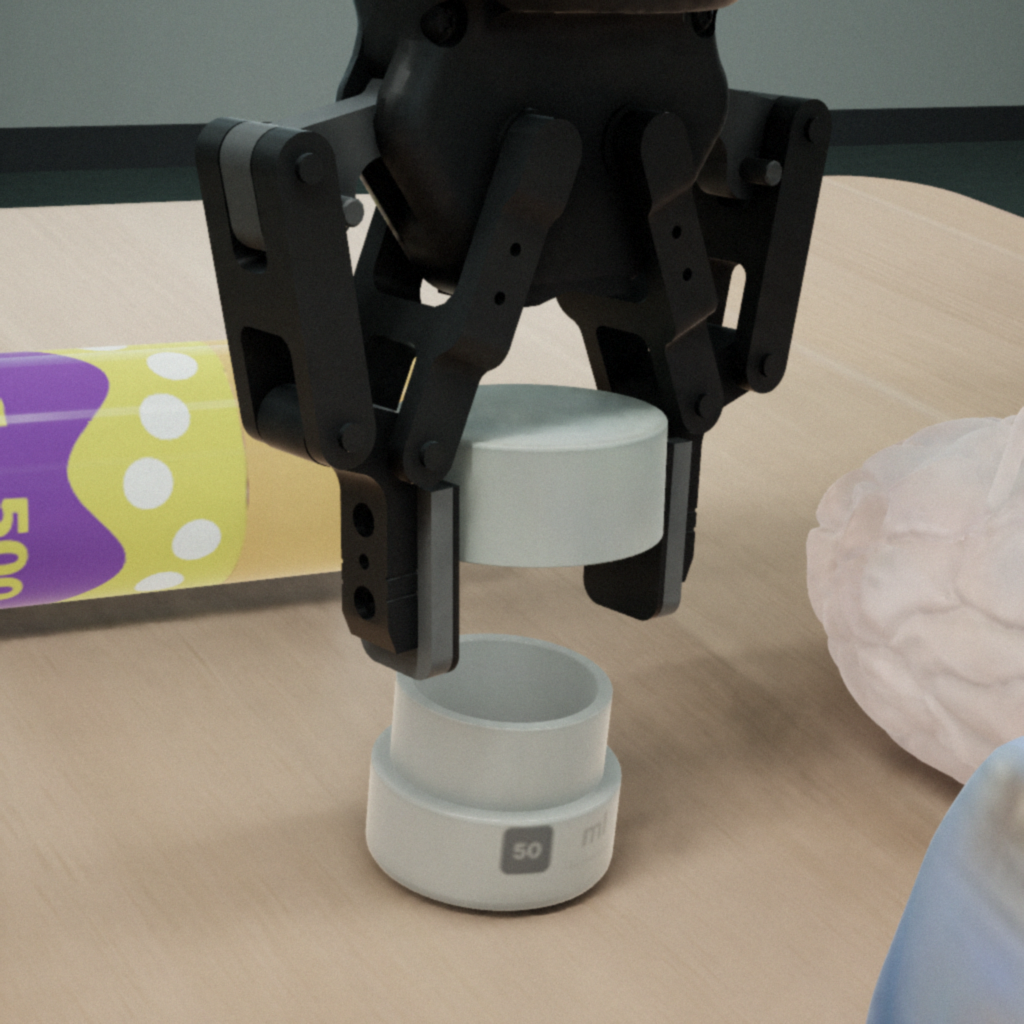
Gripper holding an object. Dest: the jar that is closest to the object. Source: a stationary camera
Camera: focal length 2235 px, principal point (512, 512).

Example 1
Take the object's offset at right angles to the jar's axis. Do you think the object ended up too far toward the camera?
Yes
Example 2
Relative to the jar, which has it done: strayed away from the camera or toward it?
toward
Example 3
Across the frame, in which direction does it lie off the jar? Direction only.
right
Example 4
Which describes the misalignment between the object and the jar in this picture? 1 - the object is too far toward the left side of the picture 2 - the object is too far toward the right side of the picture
2
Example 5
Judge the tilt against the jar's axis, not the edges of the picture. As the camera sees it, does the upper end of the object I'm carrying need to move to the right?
Yes
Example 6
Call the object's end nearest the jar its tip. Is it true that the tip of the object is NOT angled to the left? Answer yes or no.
yes
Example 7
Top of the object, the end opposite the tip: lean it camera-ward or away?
Camera-ward
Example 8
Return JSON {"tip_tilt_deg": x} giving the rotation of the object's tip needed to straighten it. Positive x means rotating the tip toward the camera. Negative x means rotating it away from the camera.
{"tip_tilt_deg": -6}
